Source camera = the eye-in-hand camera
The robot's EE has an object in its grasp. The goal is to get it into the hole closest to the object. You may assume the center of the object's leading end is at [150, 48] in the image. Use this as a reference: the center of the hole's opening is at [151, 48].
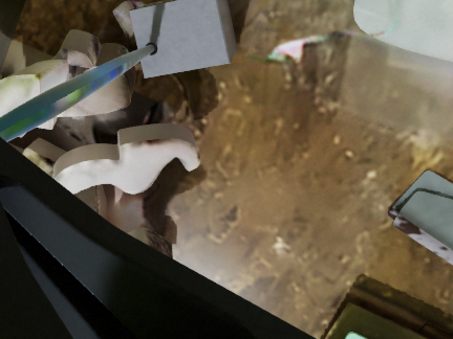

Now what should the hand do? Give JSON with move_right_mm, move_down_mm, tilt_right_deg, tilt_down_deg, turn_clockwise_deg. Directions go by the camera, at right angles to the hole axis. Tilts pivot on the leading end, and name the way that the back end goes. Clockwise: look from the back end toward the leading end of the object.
{"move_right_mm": -0.4, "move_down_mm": 0.5, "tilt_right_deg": 0, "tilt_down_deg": 1, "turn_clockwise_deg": 0}
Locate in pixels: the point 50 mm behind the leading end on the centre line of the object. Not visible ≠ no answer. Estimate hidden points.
[121, 66]
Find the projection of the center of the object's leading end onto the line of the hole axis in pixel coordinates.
[150, 49]
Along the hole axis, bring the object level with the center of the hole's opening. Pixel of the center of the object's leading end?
[152, 47]
